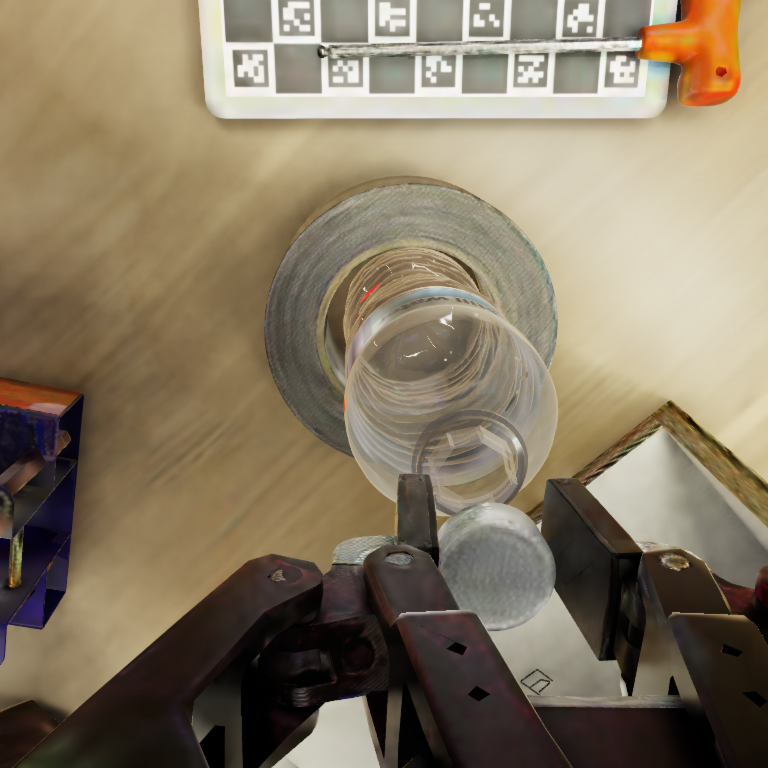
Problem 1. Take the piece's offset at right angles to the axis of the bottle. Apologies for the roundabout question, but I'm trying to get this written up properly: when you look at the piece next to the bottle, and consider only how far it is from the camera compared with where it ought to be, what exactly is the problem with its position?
It's too far from the camera
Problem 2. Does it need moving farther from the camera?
No.
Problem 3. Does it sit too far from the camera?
Yes.
